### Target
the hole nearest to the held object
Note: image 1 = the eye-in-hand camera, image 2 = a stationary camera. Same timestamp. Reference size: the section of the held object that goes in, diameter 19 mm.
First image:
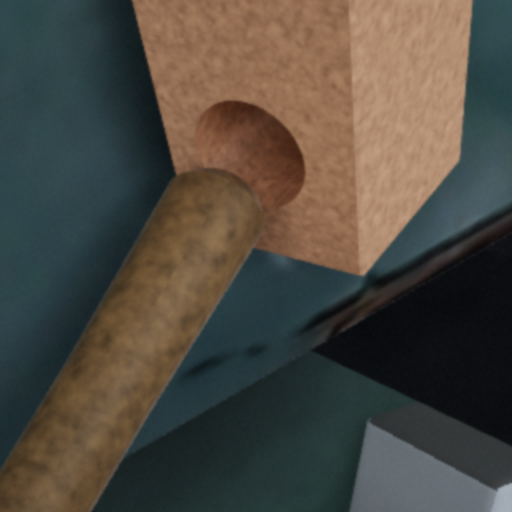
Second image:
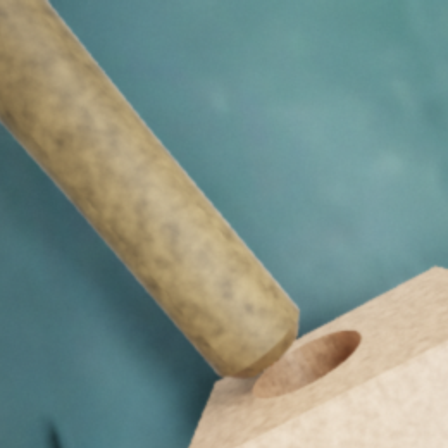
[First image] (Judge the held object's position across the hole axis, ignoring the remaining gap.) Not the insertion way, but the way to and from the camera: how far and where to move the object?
6.3 mm closer to the camera
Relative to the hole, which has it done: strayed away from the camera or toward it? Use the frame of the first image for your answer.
away
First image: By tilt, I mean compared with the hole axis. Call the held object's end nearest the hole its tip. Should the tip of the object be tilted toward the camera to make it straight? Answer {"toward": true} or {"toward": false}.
{"toward": false}
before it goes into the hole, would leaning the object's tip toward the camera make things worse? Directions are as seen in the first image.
yes
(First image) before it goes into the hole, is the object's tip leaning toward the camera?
yes
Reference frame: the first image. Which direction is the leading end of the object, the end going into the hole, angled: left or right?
left
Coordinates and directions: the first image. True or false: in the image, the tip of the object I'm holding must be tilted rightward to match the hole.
True
